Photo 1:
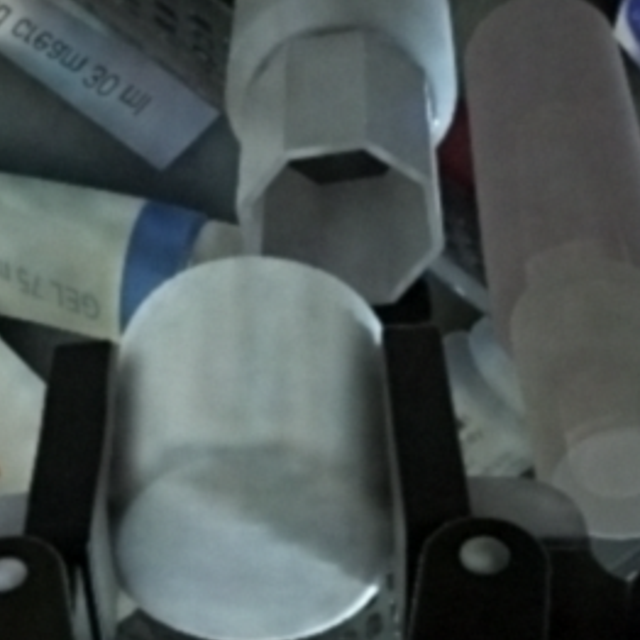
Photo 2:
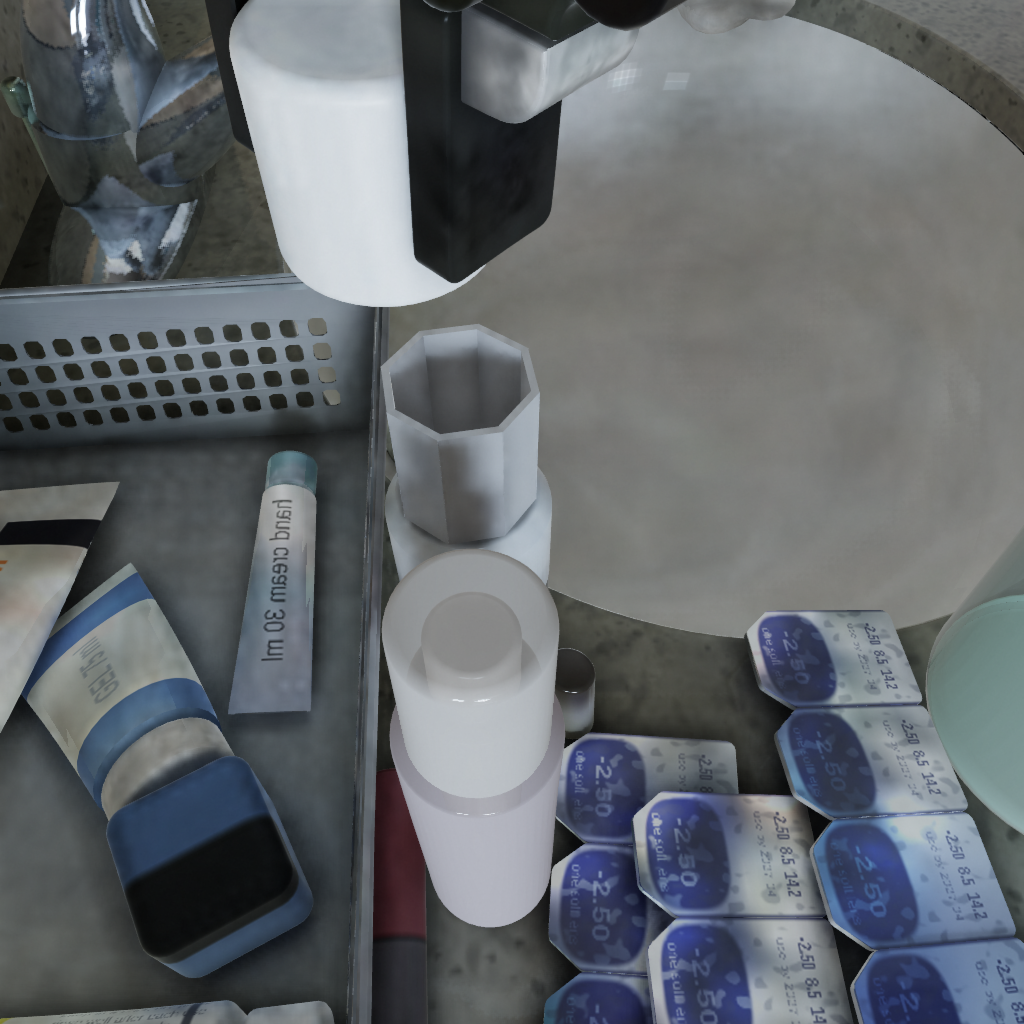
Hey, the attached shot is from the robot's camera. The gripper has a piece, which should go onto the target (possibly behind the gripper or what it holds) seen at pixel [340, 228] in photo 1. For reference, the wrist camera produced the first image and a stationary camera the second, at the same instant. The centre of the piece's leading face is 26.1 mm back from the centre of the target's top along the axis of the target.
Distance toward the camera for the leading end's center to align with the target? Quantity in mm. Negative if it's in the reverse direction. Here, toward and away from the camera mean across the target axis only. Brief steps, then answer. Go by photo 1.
Photo 1: leading end at (254, 359), target at (340, 228)
Photo 2: leading end at (391, 237), target at (459, 379)
Let g be the gap along the axis, d the offset away from photo 1's camera, and s the offset to the right in photo 1
s ≈ -10.8 mm
In photo 1 it looks 16.5 mm out along the axis: 0.55 g + 0.84 d + 0.03 s = 16.5
In photo 2 it looks 22.7 mm out along the axis: 0.69 g - 0.46 d - 0.56 s = 22.7
Solving: g = 26.1 mm, d = 2.9 mm
Final answer: 2.9
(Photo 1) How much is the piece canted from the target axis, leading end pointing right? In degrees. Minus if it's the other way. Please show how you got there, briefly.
Leading end at (254, 359)
30 mm back along its center line: (249, 523)
If it were straight, that would be at (244, 521)
The difference has a component of 5.3 px right
At about 8.85 px/mm, that's 5.3 / 8.85 = 0.6 mm
Its rear end leans asin(0.6 / 30) = 1° that way, so its leading end points left
Final answer: -1
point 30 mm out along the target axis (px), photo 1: (340, 362)
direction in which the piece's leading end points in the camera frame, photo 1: [0.08, -0.60, 0.79]
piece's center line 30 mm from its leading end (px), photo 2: (366, 50)
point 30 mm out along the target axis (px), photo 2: (449, 239)
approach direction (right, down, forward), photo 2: [0.00, 0.58, 0.82]
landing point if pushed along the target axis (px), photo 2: (407, 356)
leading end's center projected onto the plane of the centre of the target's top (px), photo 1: (261, 245)
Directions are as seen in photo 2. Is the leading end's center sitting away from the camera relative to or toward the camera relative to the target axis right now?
away
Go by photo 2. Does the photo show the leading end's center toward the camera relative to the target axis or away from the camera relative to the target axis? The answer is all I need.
away
